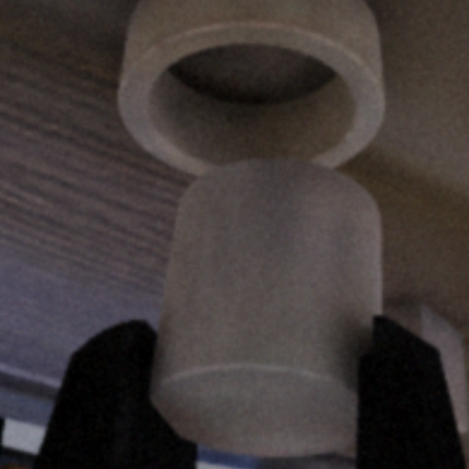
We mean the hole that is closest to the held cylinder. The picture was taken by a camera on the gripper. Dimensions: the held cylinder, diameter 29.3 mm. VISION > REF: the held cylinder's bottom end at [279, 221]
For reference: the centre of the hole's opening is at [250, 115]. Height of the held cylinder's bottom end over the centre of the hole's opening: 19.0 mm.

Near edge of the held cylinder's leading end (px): [282, 156]
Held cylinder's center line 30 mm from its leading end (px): [263, 412]
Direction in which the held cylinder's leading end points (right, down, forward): [0.09, -0.72, 0.69]
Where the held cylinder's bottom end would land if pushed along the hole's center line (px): [280, 115]
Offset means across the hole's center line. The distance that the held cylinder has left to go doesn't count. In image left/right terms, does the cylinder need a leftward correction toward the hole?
Yes
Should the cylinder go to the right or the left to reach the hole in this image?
The left
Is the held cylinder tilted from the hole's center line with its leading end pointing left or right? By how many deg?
Right, 3°
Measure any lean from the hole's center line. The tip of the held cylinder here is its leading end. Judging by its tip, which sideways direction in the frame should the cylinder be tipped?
Left
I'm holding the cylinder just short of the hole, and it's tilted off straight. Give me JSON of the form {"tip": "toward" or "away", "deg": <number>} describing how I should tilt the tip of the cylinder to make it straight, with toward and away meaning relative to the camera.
{"tip": "toward", "deg": 6}
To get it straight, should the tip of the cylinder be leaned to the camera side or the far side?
Lean it 6° to the camera side.
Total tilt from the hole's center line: 6°
